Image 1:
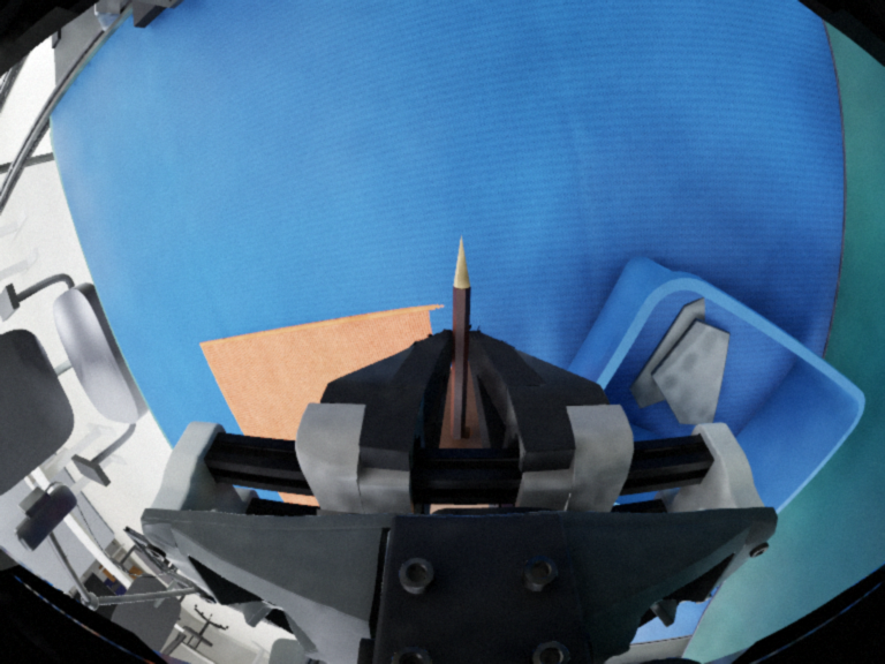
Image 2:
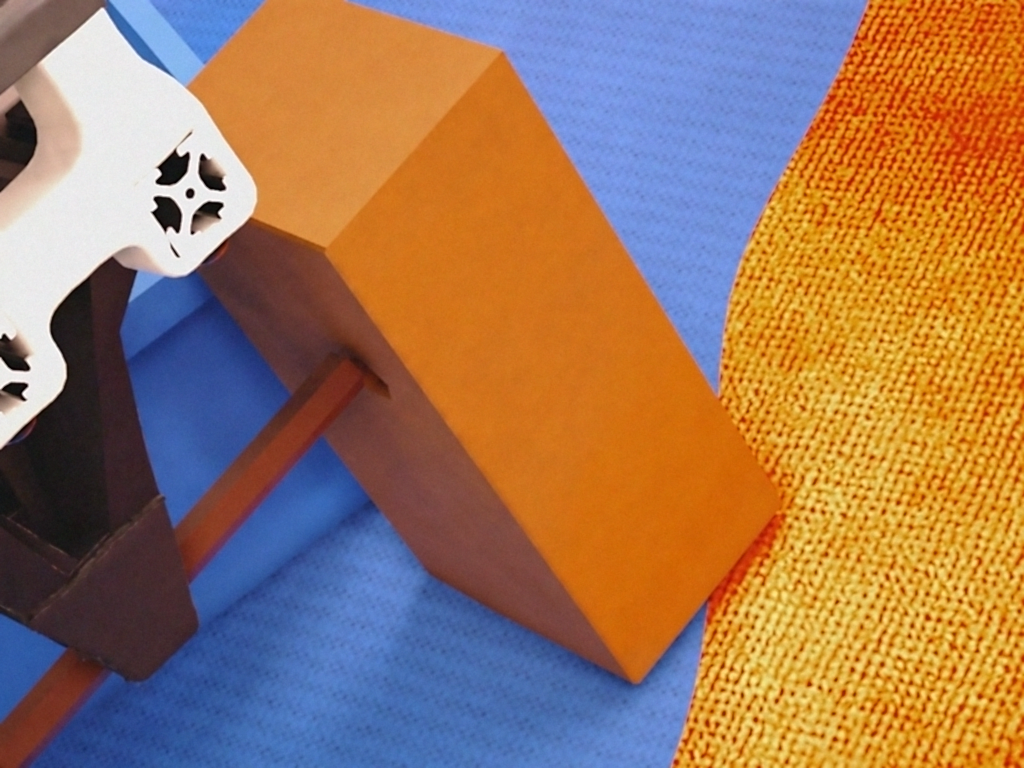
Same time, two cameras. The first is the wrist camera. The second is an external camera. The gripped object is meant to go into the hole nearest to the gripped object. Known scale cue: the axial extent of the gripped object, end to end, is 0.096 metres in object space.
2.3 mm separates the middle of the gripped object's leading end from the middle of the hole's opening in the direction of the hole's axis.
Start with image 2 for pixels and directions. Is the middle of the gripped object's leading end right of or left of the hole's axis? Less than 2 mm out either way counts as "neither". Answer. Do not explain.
Left
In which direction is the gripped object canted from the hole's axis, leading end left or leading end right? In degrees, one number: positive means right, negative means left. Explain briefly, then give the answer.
Leading end at (349, 367)
50 mm back along its center line: (119, 624)
If it were straight, that would be at (121, 627)
The difference has a component of 3.0 px left
At about 7.16 px/mm, that's 3.0 / 7.16 = 0.4 mm
Its rear end leans asin(0.4 / 50) = 0° that way
Final answer: 0
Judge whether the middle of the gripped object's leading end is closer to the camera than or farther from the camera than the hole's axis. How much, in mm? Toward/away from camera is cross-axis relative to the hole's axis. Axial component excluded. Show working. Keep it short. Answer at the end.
Image 2: leading end at (349, 367), hole at (366, 375)
Image 1: leading end at (457, 435), hole at (464, 432)
Let g be the gap along the axis, d the offset away from image 2's camera, and s the offset to the right in image 2
s ≈ -2.7 mm
In image 2 it looks 0.7 mm out along the axis: 0.97 g + 0.26 d = 0.7
In image 1 it looks -3.1 mm across the axis (right is positive): 0.81 d - 0.59 s = -3.1
Solving: g = 2.3 mm, d = -5.8 mm
Final answer: Closer, 5.8 mm
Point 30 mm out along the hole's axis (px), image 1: (467, 382)
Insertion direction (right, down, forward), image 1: [-0.02, 0.90, 0.44]
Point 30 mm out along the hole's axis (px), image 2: (233, 527)
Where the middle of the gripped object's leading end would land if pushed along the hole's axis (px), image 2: (359, 355)
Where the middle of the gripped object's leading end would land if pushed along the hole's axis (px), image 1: (457, 439)
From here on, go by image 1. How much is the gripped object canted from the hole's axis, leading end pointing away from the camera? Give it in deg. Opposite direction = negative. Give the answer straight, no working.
1
